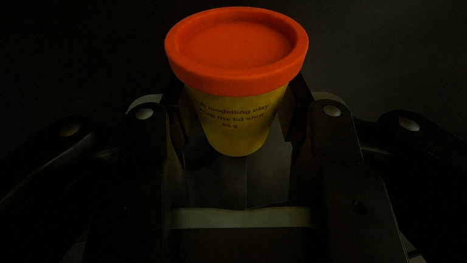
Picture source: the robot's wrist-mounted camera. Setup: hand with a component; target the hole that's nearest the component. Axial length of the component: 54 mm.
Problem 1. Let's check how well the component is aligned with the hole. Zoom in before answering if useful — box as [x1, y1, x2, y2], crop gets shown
[80, 0, 330, 250]
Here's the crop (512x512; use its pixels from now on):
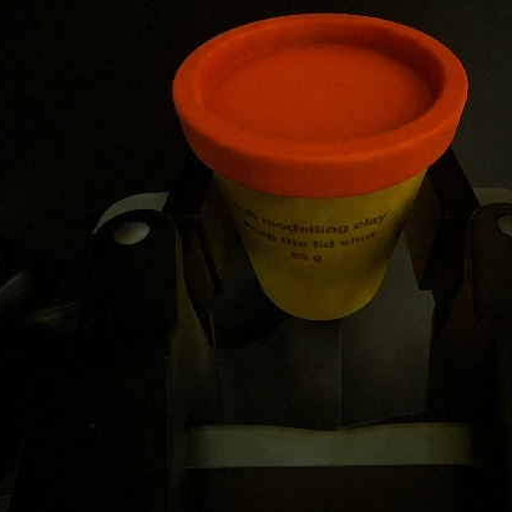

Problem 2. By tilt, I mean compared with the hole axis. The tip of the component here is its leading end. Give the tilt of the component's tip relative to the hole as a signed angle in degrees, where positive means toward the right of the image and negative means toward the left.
-3.0°

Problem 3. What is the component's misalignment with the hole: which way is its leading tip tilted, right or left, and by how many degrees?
Left, 3.0 degrees
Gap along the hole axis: 9 mm
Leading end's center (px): (320, 263)
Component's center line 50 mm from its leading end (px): (318, 92)

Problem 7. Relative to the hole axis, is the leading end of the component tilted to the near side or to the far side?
Near side
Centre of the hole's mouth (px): (233, 279)
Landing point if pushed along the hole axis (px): (320, 277)
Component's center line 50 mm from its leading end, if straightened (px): (316, 119)
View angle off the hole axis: 29.7 degrees
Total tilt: 9.2 degrees
